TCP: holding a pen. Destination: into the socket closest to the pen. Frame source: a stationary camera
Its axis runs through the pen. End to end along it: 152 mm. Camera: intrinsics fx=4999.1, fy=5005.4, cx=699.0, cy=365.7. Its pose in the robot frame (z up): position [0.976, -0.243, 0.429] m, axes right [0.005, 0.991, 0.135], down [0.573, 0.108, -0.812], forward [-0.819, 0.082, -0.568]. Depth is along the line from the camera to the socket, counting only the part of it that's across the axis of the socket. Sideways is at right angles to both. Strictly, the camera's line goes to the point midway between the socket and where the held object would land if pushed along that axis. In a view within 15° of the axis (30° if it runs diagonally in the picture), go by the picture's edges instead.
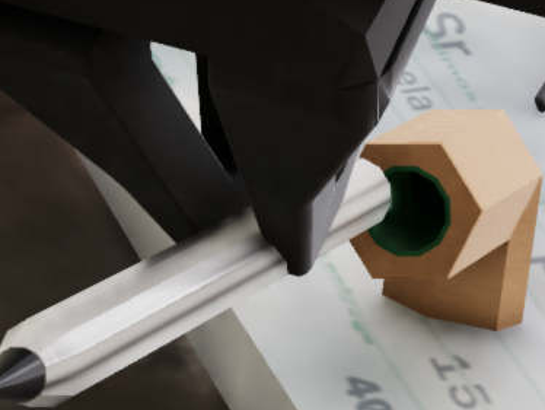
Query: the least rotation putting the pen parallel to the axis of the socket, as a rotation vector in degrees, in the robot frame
[0, 0, 0]

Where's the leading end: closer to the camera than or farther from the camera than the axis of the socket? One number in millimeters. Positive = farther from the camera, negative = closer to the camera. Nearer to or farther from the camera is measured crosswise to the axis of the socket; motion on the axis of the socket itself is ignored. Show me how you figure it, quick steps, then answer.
Leading end at (355, 194), socket at (406, 211)
Gap along the axis ≈ 7.8 mm
Pushed straight in, it lands at (370, 186)
Its miss has a component of 18.7 px farther from the camera
Scale that way ≈ 6.94 px/mm
Offset = 18.7 / 6.94 = 2.7 mm
=> +2.7

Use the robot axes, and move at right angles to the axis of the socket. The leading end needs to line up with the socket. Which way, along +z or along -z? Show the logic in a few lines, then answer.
Move down in the image ≈ 5.4 mm, along [0.45, 0.58, -0.67]
Move farther from the camera ≈ -2.7 mm, along [0.04, -0.77, -0.64]
z: 5.4 × -0.67 + -2.7 × -0.64 = -1.9 mm
=> -z

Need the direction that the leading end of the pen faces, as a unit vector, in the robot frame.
[-0.89, 0.26, -0.38]

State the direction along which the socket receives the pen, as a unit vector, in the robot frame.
[-0.89, 0.26, -0.37]

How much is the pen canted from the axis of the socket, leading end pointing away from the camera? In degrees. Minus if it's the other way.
0

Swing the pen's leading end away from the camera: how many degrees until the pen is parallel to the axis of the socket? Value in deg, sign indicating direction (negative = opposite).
0

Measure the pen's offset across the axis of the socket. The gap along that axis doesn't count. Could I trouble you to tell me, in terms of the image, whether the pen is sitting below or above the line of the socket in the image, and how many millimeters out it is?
Above, 5.4 mm

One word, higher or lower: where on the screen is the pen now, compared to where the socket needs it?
higher

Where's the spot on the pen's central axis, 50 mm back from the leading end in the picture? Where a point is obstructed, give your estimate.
(251, 250)

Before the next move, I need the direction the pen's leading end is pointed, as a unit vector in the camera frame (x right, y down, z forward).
[0.20, -0.17, 0.96]

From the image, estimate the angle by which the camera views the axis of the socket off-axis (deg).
17 deg

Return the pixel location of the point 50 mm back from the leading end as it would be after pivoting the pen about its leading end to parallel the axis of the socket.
(249, 252)
